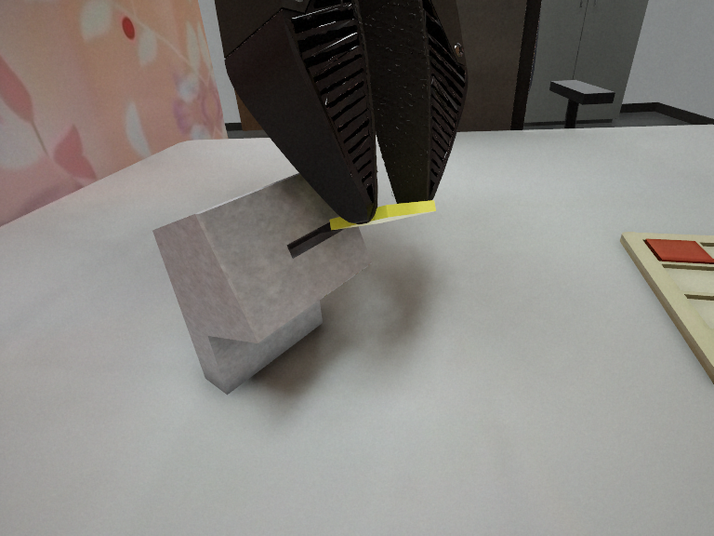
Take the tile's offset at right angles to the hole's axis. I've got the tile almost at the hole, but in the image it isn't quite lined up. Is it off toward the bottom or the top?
top

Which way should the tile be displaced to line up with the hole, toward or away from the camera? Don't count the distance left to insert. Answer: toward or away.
toward

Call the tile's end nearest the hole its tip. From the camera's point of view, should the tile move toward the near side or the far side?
Toward the near side.

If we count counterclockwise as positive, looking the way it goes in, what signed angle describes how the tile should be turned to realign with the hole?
16°

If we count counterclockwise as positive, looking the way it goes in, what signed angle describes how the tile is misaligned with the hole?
-16°
